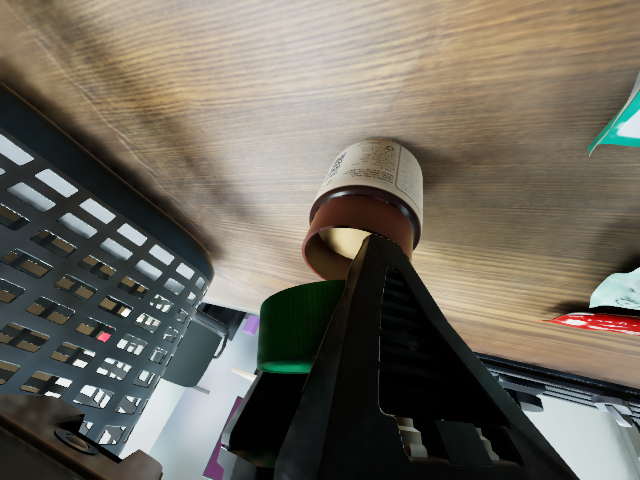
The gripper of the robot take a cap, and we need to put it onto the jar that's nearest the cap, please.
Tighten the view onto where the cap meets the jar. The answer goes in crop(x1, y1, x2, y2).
crop(220, 140, 450, 370)
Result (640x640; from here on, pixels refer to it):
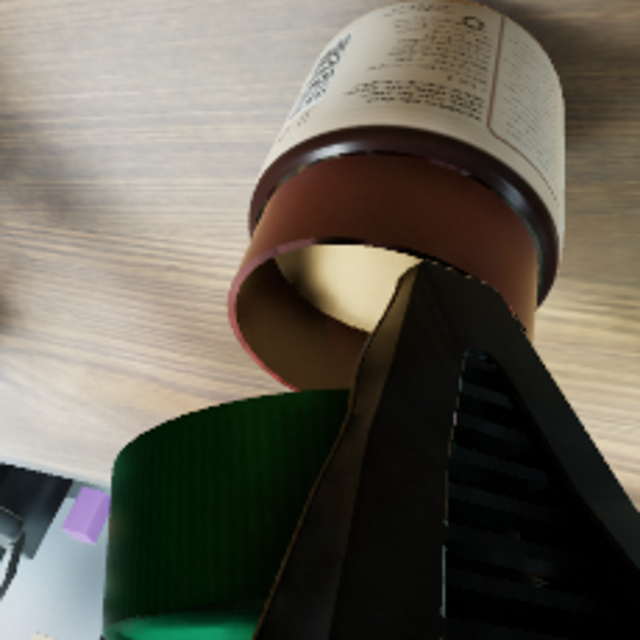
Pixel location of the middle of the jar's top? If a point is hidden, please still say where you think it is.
[369, 345]
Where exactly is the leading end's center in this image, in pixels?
[312, 470]
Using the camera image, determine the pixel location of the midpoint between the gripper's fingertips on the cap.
[333, 383]
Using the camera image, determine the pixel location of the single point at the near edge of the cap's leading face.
[336, 387]
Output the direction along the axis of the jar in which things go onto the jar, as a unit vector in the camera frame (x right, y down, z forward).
[0.29, -0.74, 0.61]
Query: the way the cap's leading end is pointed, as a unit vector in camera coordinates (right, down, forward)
[-0.06, -0.82, 0.57]
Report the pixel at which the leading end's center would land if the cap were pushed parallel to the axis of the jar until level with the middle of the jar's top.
[346, 349]
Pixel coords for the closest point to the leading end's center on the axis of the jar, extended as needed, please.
[338, 470]
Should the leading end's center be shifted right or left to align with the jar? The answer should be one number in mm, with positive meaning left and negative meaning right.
-4.3
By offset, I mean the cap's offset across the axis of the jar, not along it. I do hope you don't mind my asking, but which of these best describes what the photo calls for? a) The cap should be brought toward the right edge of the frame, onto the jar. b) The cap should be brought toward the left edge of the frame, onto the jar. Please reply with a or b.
a
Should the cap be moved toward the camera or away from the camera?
toward the camera
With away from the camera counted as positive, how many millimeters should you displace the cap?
-3.4 mm
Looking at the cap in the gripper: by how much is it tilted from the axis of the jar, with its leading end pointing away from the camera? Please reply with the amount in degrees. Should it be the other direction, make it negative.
-4
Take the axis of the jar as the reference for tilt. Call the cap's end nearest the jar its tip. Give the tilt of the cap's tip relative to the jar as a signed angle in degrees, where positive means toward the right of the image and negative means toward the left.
-20°
